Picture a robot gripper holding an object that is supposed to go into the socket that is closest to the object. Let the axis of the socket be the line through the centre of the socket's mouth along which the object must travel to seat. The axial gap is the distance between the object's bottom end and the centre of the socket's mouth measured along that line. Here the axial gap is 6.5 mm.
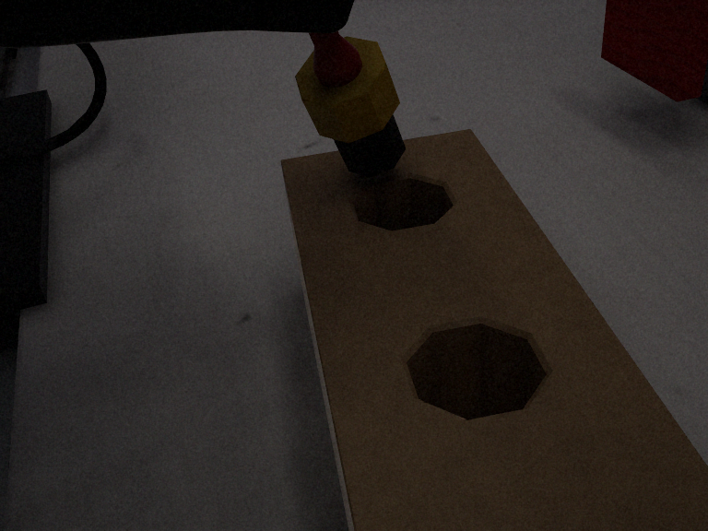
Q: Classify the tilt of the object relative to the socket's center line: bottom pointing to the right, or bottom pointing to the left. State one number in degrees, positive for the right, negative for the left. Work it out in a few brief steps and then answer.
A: Bottom at (374, 152)
30 mm back along its center line: (339, 70)
If it were straight, that would be at (364, 40)
The difference has a component of 26.4 px to the left
At about 4.23 px/mm, that's 26.4 / 4.23 = 6.2 mm
Its rear end leans asin(6.2 / 30) = 12° that way, so its bottom points to the right
So: 12
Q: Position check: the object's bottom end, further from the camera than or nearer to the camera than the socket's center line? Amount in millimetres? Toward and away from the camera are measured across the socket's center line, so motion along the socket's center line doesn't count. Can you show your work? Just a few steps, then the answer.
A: Bottom at (374, 152), socket at (401, 200)
Gap along the axis ≈ 6.5 mm
Pushed straight in, it lands at (376, 173)
Its miss has a component of 28.7 px further from the camera
Scale that way ≈ 1.92 px/mm
Offset = 28.7 / 1.92 = 14.9 mm
So: Further, 14.9 mm
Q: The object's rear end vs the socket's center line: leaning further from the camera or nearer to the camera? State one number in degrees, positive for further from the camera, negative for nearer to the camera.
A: -21
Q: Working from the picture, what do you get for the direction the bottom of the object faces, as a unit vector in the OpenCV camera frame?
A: [0.29, 0.51, 0.81]
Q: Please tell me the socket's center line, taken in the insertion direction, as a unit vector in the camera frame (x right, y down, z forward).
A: [0.09, 0.81, 0.58]
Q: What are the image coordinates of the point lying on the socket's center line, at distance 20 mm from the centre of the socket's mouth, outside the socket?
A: (397, 127)
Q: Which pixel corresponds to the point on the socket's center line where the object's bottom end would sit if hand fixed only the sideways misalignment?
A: (400, 177)
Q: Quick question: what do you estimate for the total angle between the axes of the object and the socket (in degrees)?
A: 24°
